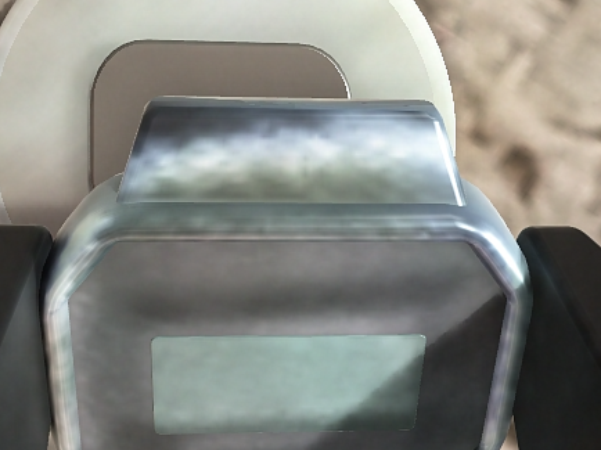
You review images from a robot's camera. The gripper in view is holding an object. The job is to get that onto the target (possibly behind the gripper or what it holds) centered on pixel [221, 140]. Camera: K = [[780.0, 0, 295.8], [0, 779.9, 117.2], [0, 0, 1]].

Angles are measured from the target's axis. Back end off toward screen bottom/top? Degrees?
Toward screen bottom, 17°
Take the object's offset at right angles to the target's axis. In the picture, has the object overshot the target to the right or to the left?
It has overshot to the right.
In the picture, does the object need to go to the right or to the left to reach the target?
It needs to go to the left.
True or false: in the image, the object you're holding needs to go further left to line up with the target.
True
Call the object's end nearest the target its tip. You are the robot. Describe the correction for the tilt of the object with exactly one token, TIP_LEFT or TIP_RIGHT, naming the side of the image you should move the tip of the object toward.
TIP_RIGHT
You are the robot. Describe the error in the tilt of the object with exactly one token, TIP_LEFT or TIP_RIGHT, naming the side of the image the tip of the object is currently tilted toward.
TIP_LEFT
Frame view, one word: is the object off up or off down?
down
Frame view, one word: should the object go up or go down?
up
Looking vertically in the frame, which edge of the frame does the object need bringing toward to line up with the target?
The top edge
